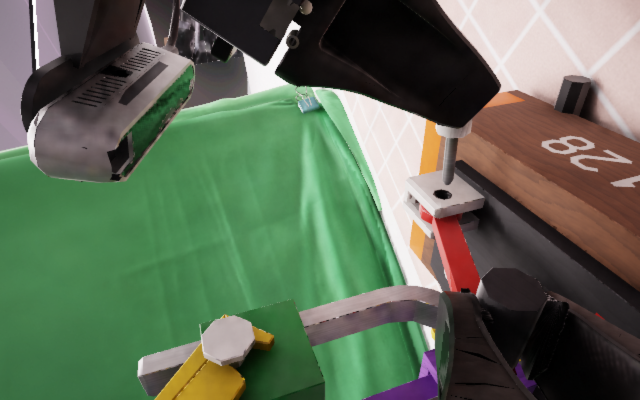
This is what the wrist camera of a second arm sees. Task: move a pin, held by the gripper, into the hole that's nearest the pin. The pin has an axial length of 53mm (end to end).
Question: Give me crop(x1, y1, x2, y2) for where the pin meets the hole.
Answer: crop(400, 120, 500, 220)
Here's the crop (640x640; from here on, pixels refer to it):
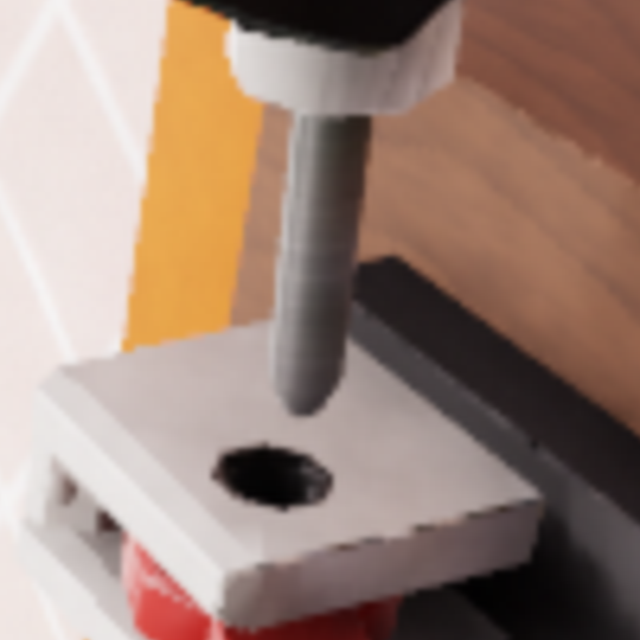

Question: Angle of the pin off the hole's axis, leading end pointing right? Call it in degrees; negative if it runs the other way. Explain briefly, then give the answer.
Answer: Leading end at [301, 409]
20 mm back along its center line: [328, 156]
If it were straight, that would be at [349, 153]
The difference has a component of 19.5 px left
At about 15.87 px/mm, that's 19.5 / 15.87 = 1.2 mm
Its rear end leans asin(1.2 / 20) = 3° that way, so its leading end points right
Final answer: 3

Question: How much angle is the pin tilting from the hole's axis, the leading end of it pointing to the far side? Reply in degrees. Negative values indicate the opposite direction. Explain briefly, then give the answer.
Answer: If it were straight, the pin would be seen about 59° from end-on
It's seen about 57° from end-on
Its rear end leans 59 - 57 = 2° to the near side, so its leading end points to the far side
Final answer: 2

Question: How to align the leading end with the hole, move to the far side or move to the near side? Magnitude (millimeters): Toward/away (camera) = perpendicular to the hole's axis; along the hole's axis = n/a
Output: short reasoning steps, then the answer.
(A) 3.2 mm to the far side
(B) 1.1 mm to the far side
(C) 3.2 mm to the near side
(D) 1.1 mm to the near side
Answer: Leading end at [301, 409], hole at [272, 477]
Gap along the axis ≈ 4.0 mm
Pushed straight in, it lands at [292, 456]
Its miss has a component of 23.9 px to the far side
Scale that way ≈ 7.56 px/mm
Offset = 23.9 / 7.56 = 3.2 mm
Final answer: C
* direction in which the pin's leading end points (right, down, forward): [0.10, 0.81, 0.57]
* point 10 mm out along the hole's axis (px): [294, 356]
